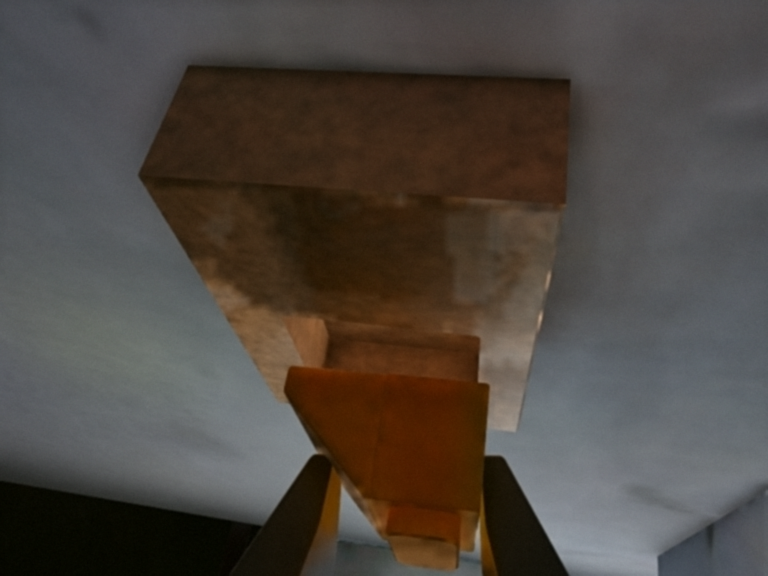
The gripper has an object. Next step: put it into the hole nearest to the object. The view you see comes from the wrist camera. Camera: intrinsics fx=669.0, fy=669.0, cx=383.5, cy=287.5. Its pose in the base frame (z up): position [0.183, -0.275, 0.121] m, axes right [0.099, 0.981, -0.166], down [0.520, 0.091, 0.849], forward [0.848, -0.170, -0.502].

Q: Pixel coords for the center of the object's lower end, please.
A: (394, 409)

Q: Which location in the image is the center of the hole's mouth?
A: (387, 368)

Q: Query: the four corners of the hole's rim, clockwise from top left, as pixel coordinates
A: (280, 315), (480, 335), (476, 412), (317, 392)

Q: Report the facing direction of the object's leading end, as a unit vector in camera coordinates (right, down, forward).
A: [0.14, -0.85, 0.50]

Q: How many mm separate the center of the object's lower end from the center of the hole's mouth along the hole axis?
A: 12.4 mm

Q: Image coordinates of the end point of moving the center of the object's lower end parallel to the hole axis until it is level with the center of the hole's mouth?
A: (405, 347)

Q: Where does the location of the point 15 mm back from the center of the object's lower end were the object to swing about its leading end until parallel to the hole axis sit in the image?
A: (380, 495)

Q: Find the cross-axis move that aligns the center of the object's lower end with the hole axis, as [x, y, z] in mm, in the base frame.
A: [10.5, -4.3, 0.0]

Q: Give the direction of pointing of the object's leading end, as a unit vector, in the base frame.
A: [0.00, -0.02, -1.00]

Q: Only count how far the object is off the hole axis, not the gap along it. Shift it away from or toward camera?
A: Away

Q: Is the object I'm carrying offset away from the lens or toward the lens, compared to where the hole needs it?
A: It's offset toward the lens.

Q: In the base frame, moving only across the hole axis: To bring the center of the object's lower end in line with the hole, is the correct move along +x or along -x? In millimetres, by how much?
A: 10.5 mm +x

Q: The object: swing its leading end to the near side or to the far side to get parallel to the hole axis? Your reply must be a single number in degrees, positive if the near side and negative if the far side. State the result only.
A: 0

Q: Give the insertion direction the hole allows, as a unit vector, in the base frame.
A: [0.00, 0.00, -1.00]

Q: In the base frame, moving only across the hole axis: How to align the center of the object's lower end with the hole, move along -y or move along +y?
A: -y

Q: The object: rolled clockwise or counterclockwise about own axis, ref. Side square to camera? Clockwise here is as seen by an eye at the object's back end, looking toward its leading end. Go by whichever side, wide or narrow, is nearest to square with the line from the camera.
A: Counterclockwise

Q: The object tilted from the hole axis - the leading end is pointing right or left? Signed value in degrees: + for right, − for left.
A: -1
